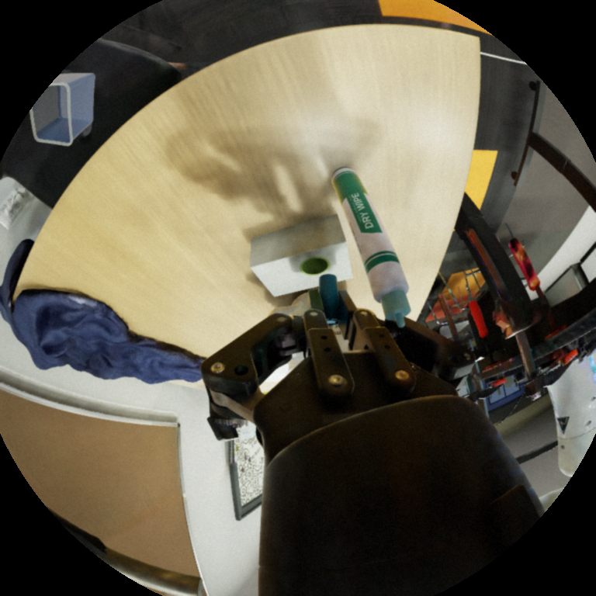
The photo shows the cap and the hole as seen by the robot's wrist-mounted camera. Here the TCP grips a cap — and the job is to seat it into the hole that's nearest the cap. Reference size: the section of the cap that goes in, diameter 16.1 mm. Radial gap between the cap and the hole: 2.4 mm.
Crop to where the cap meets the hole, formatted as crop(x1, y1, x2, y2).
crop(270, 240, 380, 350)
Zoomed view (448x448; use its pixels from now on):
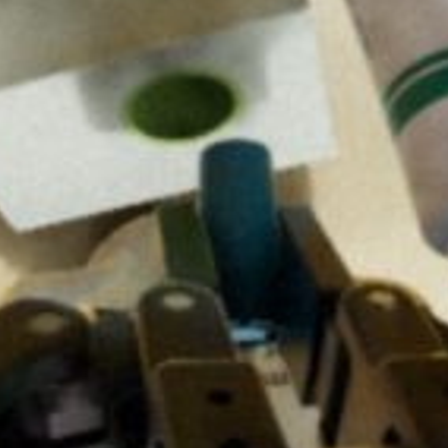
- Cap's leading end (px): [235, 154]
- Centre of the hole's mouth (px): [182, 109]
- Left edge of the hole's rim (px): [130, 119]
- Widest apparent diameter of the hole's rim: 107 px
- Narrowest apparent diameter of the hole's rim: 64 px
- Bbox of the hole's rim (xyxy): [129, 75, 235, 140]
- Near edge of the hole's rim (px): [175, 76]
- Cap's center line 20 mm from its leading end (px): [238, 253]
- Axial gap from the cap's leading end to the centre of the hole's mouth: 11 mm
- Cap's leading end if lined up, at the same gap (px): [190, 156]
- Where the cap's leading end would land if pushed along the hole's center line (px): [225, 107]
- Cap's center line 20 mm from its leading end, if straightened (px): [253, 246]
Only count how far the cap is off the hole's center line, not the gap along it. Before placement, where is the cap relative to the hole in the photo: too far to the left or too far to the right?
It's too far to the right.
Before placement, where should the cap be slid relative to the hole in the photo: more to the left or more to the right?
It should be slid more to the left.
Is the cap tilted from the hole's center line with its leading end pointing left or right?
Right
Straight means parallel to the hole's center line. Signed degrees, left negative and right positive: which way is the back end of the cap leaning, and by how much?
-8°
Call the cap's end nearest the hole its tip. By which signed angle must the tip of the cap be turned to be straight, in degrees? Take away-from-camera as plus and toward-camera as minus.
+7°
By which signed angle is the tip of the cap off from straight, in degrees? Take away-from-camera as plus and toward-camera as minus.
-7°
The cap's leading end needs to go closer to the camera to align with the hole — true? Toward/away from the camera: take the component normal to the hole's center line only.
Yes
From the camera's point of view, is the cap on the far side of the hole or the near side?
The far side
